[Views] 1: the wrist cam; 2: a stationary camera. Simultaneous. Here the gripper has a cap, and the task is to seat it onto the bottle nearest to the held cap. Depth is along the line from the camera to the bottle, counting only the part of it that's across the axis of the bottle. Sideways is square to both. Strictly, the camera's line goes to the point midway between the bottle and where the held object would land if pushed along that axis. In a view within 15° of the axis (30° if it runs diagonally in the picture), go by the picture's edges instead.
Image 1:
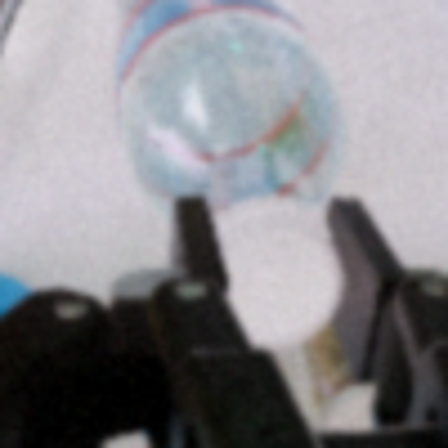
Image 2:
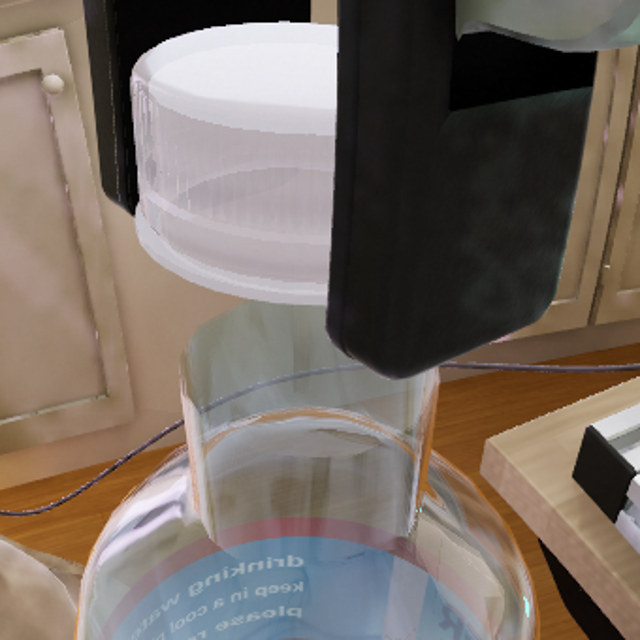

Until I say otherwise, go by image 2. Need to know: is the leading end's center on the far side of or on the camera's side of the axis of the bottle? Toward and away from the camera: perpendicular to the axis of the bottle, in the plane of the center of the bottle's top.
far side
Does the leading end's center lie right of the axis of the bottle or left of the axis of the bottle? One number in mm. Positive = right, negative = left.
0
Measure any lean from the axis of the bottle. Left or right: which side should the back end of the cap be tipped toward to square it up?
Left
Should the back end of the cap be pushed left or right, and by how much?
Left, 3.2°
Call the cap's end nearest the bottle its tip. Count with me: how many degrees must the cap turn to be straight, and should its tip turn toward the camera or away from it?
4.8 degrees, away from the camera.
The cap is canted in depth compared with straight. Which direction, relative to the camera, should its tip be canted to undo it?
Away from the camera
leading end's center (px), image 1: (264, 257)
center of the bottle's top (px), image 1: (266, 230)
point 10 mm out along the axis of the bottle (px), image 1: (274, 256)
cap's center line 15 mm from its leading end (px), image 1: (276, 295)
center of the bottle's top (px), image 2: (308, 365)
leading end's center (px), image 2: (299, 221)
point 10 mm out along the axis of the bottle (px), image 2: (305, 277)
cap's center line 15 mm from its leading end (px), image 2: (297, 58)
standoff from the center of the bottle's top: 14 mm
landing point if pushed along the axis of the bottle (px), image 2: (303, 341)
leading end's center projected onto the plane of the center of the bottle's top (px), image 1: (254, 222)
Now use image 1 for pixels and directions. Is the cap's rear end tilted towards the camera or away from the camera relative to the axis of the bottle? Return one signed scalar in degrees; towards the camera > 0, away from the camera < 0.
5.8
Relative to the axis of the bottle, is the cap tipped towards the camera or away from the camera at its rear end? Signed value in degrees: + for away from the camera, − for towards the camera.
-5.8
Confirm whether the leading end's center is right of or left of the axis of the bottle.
left
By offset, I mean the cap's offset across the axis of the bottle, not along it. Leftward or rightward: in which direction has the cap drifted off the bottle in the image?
Leftward
